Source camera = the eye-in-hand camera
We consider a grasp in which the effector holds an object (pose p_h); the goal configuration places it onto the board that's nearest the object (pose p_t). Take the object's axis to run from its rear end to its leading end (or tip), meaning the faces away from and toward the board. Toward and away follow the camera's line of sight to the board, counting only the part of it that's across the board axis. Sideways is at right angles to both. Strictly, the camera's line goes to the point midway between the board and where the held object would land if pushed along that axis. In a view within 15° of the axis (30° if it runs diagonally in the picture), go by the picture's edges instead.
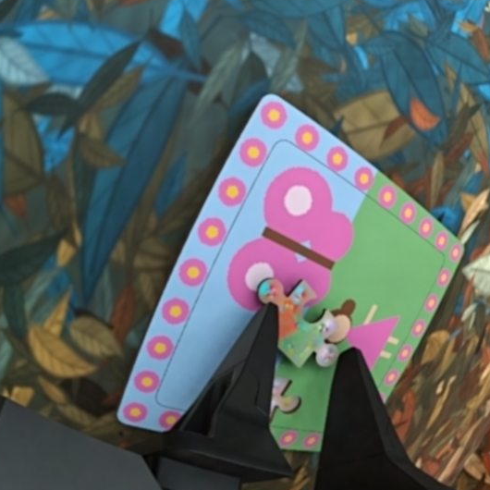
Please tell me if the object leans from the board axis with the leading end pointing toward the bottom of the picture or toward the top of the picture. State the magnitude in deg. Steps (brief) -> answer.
Leading end at (299, 324)
10 mm back along its center line: (309, 332)
If it were straight, that would be at (310, 333)
The difference has a component of 0.3 px toward the top of the picture
At about 2.45 px/mm, that's 0.3 / 2.45 = 0.1 mm
Its rear end leans asin(0.1 / 10) = 1° that way, so its leading end points toward the bottom of the picture
Answer: 1° down

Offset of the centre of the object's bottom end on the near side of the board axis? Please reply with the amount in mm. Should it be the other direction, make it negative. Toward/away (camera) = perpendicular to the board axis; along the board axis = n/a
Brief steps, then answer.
Leading end at (299, 324), board at (323, 323)
Gap along the axis ≈ 4.5 mm
Pushed straight on, it lands at (294, 320)
Its miss has a component of 24.8 px to the near side
Scale that way ≈ 1.73 px/mm
Offset = 24.8 / 1.73 = 14.3 mm
Answer: 14.3

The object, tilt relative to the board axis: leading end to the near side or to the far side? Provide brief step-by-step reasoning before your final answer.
Leading end at (299, 324)
10 mm back along its center line: (309, 332)
If it were straight, that would be at (310, 333)
The difference has a component of 2.1 px to the near side
At about 1.89 px/mm, that's 2.1 / 1.89 = 1.1 mm
Its rear end leans asin(1.1 / 10) = 6° that way, so its leading end points to the far side
Answer: Far side
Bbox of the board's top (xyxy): [114, 88, 466, 452]
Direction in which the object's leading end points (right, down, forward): [-0.40, -0.21, 0.89]
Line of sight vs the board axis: 40°
